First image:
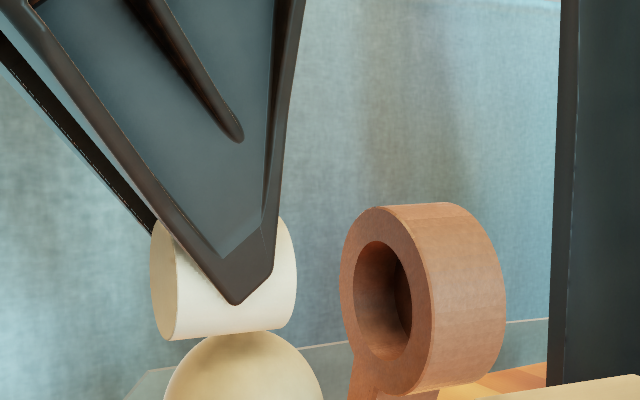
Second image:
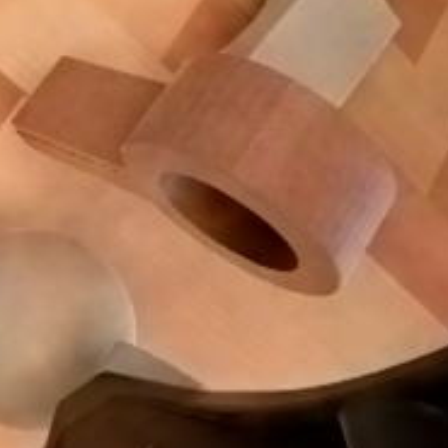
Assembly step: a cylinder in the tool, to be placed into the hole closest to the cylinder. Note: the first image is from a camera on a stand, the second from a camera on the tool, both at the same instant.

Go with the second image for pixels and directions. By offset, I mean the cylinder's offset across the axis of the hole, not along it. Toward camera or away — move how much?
7.8 mm away from the camera.
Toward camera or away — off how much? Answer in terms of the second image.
7.8 mm toward the camera.
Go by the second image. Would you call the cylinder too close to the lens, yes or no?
Yes
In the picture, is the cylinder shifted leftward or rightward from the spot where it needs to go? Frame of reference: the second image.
It's shifted rightward.
